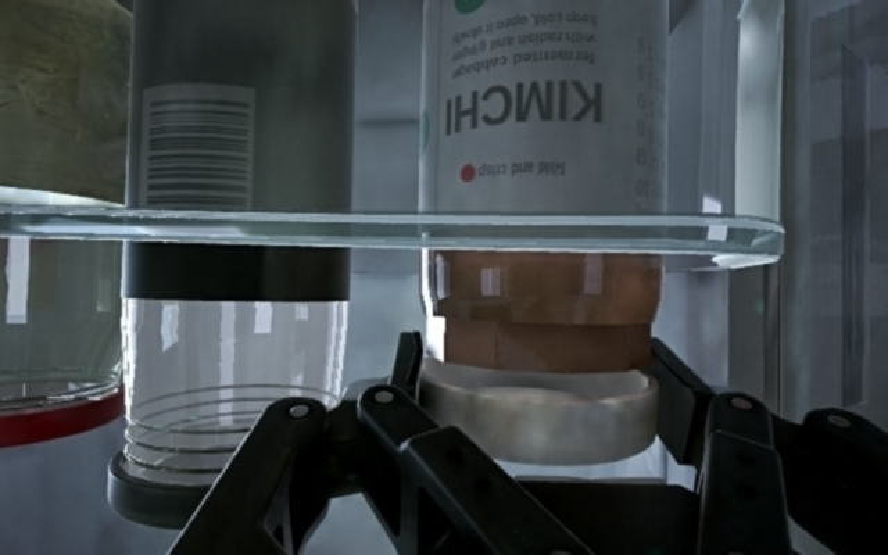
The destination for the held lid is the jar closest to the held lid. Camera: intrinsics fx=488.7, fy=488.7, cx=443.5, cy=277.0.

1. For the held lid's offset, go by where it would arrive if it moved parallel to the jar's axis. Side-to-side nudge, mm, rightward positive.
1 mm
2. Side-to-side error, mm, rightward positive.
-1 mm
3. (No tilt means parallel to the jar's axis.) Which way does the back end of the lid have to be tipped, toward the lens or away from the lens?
Toward the lens
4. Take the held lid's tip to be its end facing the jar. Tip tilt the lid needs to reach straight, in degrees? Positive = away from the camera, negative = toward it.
+3.4°
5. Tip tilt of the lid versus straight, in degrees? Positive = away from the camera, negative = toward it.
-3.4°
